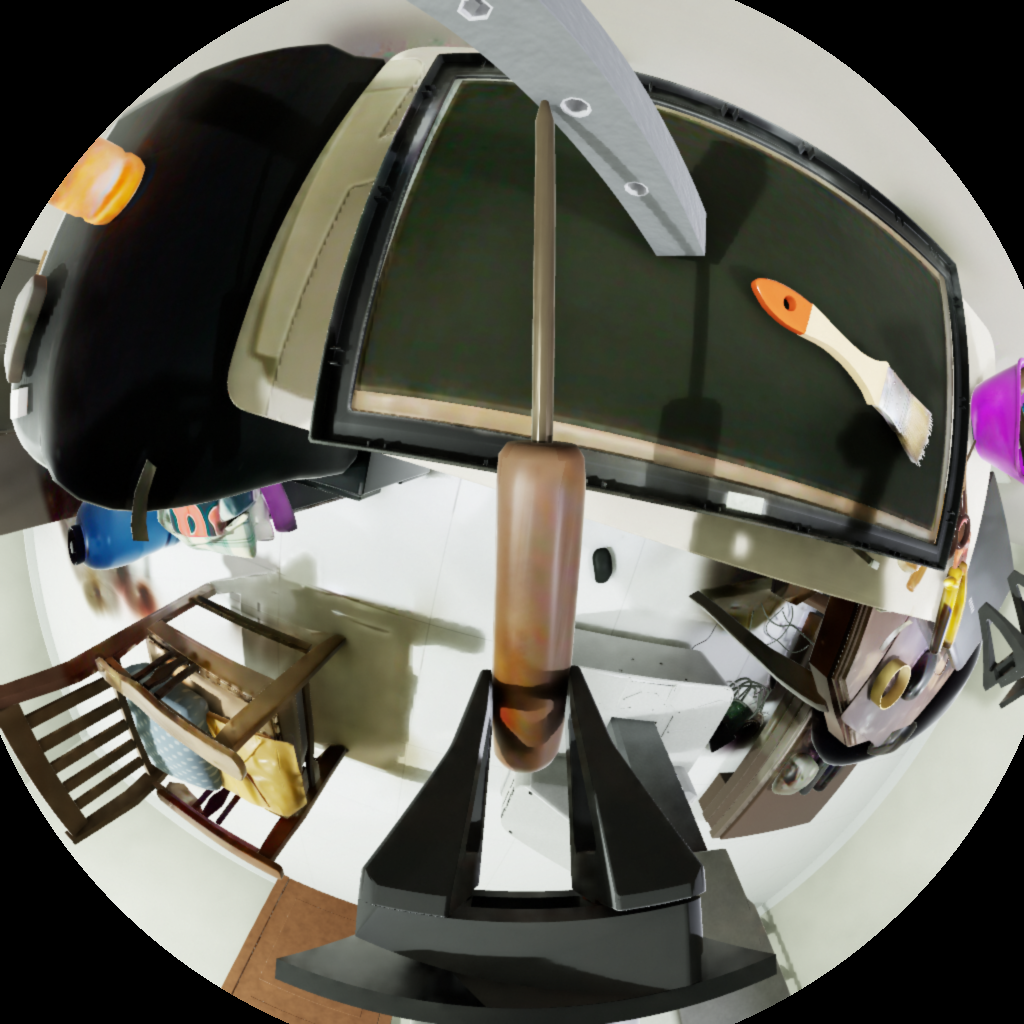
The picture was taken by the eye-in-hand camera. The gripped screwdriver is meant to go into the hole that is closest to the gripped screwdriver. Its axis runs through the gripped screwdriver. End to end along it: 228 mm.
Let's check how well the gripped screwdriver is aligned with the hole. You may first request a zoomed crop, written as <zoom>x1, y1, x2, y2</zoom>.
<zoom>480, 30, 620, 170</zoom>
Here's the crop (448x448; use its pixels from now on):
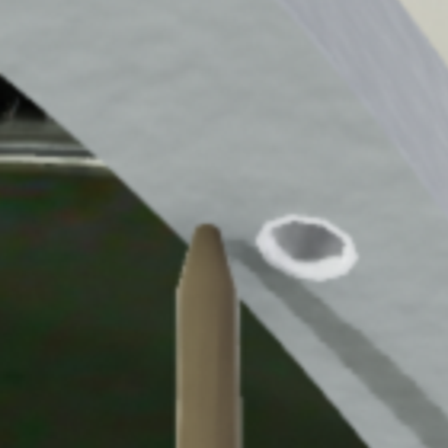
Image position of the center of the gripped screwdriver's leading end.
(206, 231)
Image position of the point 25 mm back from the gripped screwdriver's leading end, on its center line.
(209, 414)
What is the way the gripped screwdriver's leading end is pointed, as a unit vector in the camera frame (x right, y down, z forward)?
[0.02, -0.96, -0.29]
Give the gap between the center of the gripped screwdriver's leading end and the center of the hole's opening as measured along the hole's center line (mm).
1.6 mm
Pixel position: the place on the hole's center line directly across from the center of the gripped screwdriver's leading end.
(304, 257)
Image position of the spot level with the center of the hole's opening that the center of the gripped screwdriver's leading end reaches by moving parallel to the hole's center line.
(209, 222)
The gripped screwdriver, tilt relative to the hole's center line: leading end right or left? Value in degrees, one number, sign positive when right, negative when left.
-10
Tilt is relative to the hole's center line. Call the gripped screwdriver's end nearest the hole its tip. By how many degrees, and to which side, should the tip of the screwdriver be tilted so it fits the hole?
10° to the right
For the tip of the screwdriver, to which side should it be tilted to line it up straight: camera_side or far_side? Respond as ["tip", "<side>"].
["tip", "far_side"]
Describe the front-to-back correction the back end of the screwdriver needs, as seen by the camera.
Leaning toward the camera
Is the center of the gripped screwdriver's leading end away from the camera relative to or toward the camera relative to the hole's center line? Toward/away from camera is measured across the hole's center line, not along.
Toward
